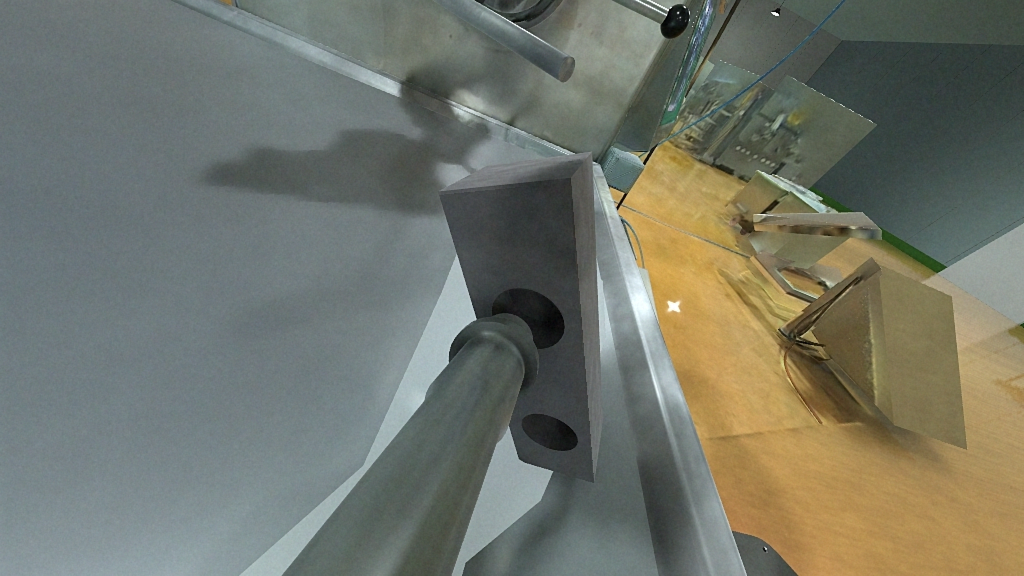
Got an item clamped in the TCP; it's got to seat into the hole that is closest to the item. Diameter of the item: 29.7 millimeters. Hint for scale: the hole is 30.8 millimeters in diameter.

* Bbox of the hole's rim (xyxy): [492, 288, 564, 349]
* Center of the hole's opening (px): (526, 320)
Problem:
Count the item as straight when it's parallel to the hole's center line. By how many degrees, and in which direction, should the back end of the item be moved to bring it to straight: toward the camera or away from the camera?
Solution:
23°, away from the camera
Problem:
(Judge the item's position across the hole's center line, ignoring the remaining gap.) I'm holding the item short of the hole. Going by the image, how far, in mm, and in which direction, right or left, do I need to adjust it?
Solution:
4 mm, right
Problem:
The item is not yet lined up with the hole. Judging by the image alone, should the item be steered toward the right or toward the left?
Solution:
Toward the right
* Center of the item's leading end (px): (506, 337)
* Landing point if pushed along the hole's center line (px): (514, 325)
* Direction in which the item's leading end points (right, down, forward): [0.20, -0.23, 0.95]
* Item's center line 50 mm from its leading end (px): (462, 418)
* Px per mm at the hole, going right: 2.5
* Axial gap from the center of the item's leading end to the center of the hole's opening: 0.8 cm
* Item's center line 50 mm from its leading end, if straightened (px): (438, 460)
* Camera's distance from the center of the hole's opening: 12.2 cm
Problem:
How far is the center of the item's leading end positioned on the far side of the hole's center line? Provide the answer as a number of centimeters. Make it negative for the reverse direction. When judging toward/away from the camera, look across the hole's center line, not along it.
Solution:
0.6
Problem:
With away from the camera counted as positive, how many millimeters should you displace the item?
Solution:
-6 mm
